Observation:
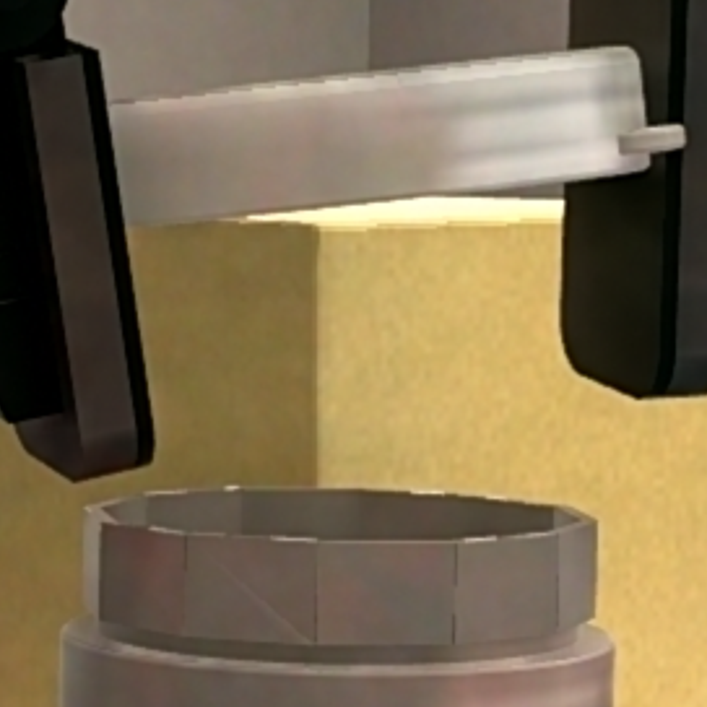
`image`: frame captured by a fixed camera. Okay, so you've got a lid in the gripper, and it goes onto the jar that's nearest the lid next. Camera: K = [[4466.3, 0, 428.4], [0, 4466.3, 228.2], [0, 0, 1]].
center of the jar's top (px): [338, 512]
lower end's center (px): [357, 199]
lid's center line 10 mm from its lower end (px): [345, 87]
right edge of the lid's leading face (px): [649, 167]
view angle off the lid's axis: 89°
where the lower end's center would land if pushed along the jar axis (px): [351, 516]
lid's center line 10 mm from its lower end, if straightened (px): [360, 86]
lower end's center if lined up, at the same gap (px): [344, 197]

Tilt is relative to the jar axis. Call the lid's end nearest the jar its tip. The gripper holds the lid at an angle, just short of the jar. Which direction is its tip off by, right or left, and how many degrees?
Right, 7 degrees

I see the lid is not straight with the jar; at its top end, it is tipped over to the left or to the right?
It is tipped to the left.

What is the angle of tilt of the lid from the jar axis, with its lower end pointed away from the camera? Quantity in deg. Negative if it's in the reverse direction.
-1
